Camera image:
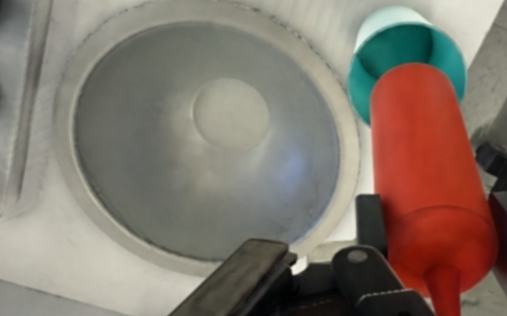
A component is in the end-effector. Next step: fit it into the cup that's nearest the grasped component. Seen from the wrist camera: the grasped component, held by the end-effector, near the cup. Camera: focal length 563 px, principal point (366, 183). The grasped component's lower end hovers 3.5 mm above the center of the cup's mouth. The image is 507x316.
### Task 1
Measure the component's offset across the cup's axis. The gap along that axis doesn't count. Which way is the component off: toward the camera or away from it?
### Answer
Away from the camera, 6.1 mm.

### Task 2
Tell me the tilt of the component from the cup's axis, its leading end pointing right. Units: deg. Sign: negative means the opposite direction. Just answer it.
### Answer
5

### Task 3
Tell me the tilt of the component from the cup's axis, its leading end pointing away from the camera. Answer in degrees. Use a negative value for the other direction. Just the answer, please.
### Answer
-12

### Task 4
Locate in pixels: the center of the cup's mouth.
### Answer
(407, 83)

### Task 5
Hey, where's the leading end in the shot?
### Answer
(412, 100)

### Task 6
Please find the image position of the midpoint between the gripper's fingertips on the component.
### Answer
(430, 220)

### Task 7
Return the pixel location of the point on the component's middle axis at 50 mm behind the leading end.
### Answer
(425, 178)

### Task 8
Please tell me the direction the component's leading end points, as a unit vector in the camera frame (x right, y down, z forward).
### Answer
[-0.02, -0.63, 0.77]

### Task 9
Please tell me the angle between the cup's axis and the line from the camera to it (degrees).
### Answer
18°

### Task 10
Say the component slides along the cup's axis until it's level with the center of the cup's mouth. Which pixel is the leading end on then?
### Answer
(411, 97)

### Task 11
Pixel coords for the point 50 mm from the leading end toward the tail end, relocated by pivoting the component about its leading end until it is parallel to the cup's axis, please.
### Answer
(428, 149)
